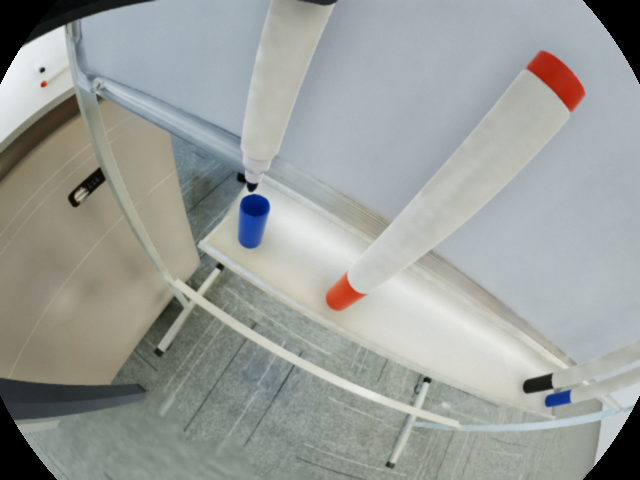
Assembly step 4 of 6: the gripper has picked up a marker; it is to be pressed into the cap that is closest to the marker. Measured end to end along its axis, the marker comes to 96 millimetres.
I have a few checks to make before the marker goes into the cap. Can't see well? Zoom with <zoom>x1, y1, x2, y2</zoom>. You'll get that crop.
<zoom>170, 90, 320, 240</zoom>
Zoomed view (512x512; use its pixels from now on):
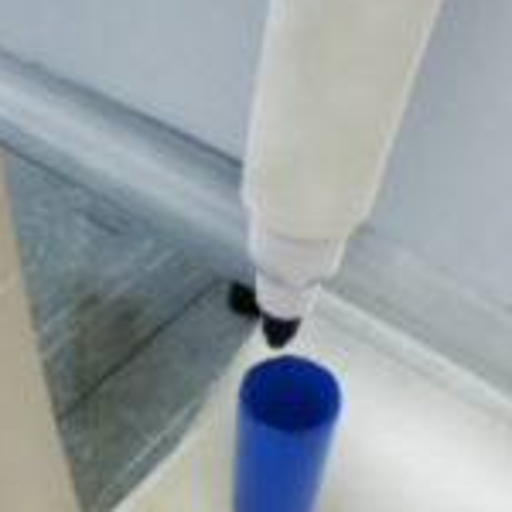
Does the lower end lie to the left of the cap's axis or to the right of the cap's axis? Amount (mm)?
2.0 mm left
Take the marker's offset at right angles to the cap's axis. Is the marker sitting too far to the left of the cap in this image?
Yes
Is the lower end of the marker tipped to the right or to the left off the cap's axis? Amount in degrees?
2° left
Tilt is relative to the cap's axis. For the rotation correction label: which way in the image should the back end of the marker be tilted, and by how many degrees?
Left, 2°
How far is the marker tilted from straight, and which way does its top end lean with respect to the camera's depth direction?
3 degrees, top end toward the camera
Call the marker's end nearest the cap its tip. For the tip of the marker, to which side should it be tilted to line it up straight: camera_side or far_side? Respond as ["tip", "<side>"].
["tip", "camera_side"]
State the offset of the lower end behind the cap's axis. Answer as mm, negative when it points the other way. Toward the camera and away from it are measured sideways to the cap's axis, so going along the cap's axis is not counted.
4.4
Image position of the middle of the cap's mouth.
[289, 394]
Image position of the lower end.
[276, 345]
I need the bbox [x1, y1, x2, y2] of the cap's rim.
[245, 359, 334, 431]
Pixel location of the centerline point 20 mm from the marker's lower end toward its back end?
[305, 198]
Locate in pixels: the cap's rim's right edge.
[334, 399]
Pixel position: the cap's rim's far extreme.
[293, 359]
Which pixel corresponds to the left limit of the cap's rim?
[245, 389]
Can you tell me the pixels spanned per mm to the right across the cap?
10.0
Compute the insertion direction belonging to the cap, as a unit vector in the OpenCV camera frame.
[-0.30, 0.49, 0.82]
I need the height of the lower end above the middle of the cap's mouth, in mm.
2.0
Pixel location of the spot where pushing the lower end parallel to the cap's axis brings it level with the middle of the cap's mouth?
[274, 358]
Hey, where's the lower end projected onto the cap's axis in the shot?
[291, 381]
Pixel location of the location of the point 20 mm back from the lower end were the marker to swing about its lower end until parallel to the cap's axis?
[297, 190]
